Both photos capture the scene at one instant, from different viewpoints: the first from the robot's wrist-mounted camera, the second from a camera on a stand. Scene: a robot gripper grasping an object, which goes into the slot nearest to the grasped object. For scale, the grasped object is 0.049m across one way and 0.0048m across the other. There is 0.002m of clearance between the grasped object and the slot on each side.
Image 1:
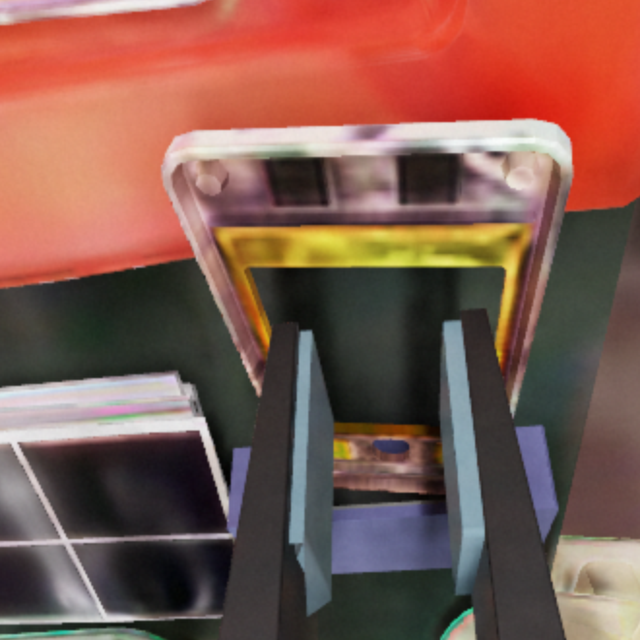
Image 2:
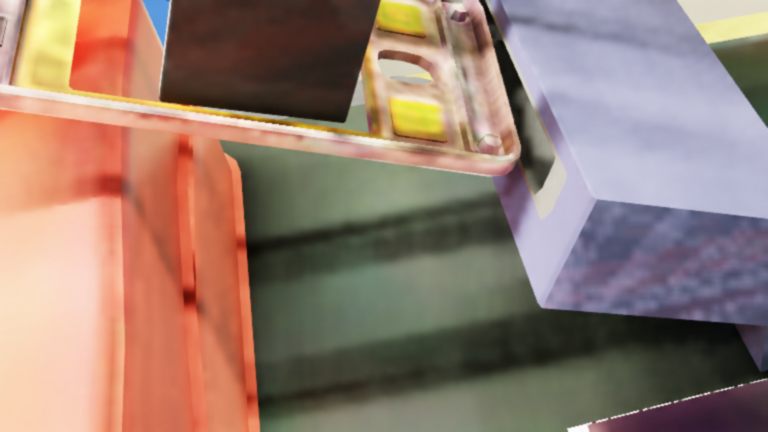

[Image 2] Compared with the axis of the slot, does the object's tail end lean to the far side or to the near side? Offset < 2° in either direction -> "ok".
ok

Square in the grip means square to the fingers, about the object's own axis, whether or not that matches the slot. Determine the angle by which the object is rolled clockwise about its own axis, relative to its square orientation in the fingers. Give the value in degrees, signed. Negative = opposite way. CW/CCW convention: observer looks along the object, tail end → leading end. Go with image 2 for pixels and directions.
6

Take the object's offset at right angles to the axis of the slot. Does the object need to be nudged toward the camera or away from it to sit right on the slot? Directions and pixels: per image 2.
Toward it

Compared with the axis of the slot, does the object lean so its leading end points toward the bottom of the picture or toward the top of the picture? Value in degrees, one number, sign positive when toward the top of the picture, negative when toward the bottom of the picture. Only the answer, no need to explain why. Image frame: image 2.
-1

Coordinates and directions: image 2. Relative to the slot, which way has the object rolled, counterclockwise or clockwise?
Clockwise

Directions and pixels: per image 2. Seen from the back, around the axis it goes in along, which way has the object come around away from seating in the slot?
Clockwise
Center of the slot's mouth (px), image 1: [386, 486]
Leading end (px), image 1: [394, 483]
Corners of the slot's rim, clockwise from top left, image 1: [285, 478], [490, 464], [494, 496], [283, 509]
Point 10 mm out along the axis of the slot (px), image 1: [383, 469]
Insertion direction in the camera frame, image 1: [0.13, 0.45, 0.88]
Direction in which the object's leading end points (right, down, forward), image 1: [0.11, 0.45, 0.89]
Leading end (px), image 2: [496, 80]
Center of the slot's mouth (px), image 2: [507, 88]
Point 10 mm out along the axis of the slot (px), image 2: [456, 80]
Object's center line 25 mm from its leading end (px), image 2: [366, 59]
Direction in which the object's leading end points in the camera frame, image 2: [0.95, 0.12, 0.28]
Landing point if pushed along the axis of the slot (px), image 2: [504, 82]
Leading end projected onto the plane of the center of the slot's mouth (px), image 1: [395, 485]

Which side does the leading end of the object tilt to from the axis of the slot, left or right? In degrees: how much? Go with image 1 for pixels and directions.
1° left
